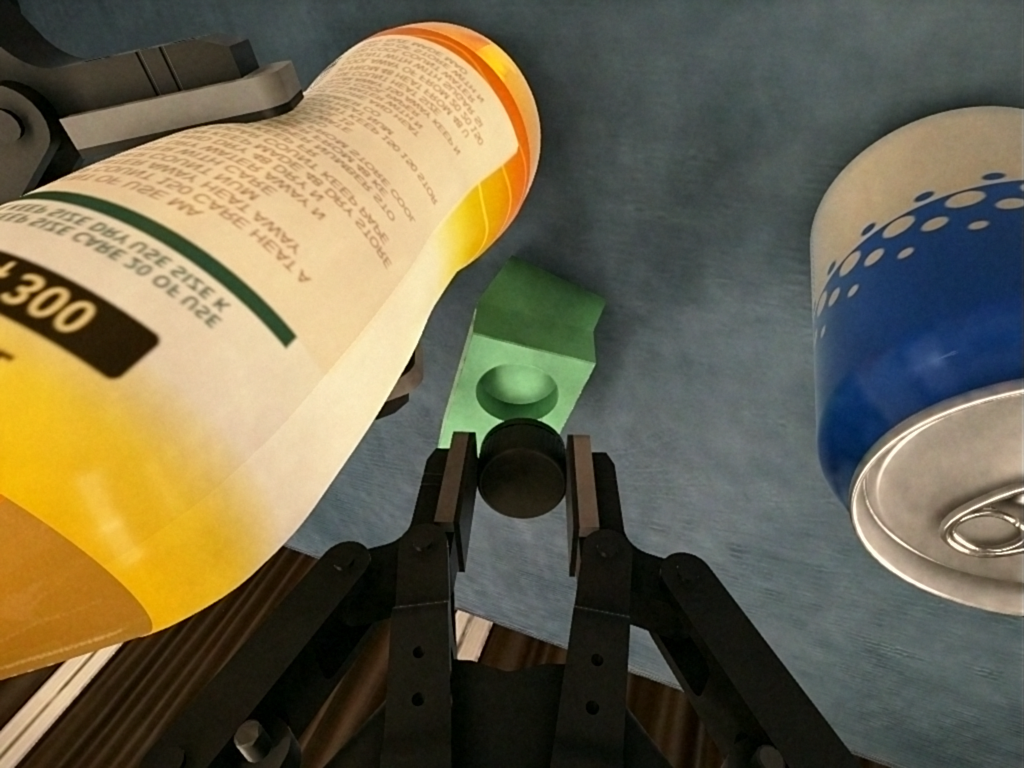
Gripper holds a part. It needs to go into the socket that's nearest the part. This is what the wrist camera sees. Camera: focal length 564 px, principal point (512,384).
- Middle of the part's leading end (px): (522,453)
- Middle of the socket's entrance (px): (517,394)
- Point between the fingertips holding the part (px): (520,468)
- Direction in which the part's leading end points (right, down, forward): [0.02, -0.47, 0.88]
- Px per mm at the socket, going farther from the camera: 1.9
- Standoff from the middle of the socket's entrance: 26.9 mm
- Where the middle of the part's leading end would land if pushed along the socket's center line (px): (525,397)
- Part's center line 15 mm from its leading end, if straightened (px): (521,490)
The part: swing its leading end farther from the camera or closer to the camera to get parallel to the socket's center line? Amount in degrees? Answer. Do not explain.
Closer, 15°
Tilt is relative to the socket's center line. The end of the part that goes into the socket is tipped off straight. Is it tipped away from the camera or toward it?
away
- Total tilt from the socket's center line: 15°
